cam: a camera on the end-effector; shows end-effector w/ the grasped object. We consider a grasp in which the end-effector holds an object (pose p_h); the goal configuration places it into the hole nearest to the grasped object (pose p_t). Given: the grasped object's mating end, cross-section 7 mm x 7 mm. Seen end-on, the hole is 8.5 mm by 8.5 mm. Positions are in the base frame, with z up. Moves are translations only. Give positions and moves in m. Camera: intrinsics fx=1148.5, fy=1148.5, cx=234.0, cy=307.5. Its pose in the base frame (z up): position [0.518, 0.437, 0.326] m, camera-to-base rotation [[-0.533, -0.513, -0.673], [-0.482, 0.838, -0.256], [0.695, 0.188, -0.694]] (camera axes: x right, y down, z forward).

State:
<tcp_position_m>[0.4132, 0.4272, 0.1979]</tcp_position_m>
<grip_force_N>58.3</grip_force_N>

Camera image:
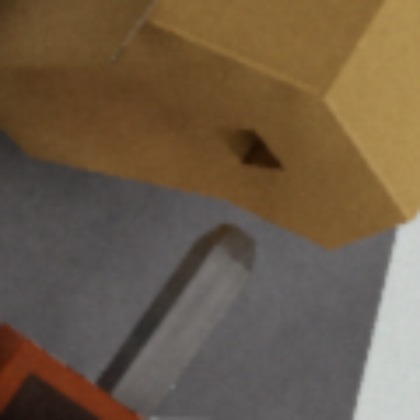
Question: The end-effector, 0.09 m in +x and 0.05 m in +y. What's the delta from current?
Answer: [0.0900, 0.0500, 0.0000]
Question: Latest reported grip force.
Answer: 58.3 N
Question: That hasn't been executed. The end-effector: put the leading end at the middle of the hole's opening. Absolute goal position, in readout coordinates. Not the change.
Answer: [0.4181, 0.4168, 0.1959]
